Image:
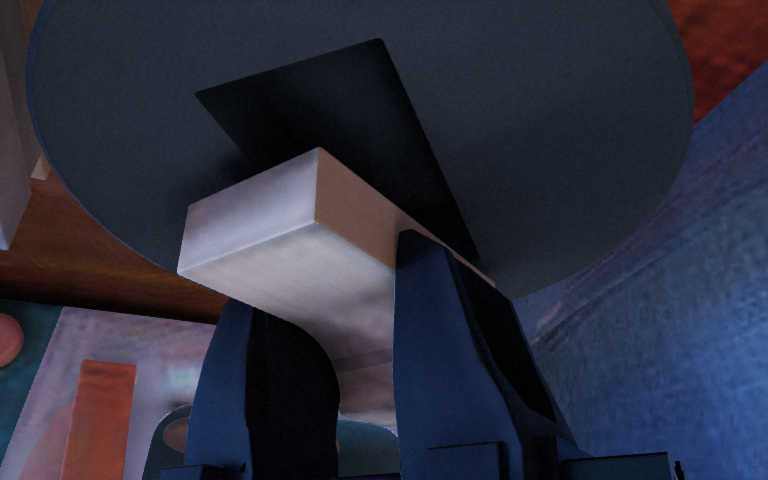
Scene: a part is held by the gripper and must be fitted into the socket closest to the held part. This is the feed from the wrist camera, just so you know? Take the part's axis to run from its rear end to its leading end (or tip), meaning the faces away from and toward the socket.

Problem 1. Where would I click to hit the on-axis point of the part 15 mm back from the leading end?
(359, 319)
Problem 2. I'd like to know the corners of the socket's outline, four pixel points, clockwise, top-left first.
(192, 92), (381, 36), (481, 259), (350, 280)
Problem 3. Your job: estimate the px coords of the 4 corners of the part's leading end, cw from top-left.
(187, 203), (320, 143), (495, 281), (384, 309)
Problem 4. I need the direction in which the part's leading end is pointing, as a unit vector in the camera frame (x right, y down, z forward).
[0.00, -0.88, 0.47]
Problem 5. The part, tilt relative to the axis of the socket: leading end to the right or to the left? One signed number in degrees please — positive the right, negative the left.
-2
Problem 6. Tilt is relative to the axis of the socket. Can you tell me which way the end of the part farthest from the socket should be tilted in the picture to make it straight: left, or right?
Left
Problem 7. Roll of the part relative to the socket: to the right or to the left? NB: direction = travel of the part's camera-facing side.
Left
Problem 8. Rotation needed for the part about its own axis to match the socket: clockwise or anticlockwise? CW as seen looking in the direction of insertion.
Clockwise
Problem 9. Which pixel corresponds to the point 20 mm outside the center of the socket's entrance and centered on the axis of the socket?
(356, 286)
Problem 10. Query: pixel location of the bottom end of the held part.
(360, 247)
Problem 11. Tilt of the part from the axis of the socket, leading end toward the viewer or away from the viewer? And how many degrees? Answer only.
5° toward
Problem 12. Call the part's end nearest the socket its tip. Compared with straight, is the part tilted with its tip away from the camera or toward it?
It's tilted with its tip toward the camera.
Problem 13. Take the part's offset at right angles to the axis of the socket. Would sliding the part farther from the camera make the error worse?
Yes
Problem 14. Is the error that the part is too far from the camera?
Yes
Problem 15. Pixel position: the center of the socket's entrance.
(362, 190)
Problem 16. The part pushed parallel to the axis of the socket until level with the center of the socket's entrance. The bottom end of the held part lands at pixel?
(361, 227)
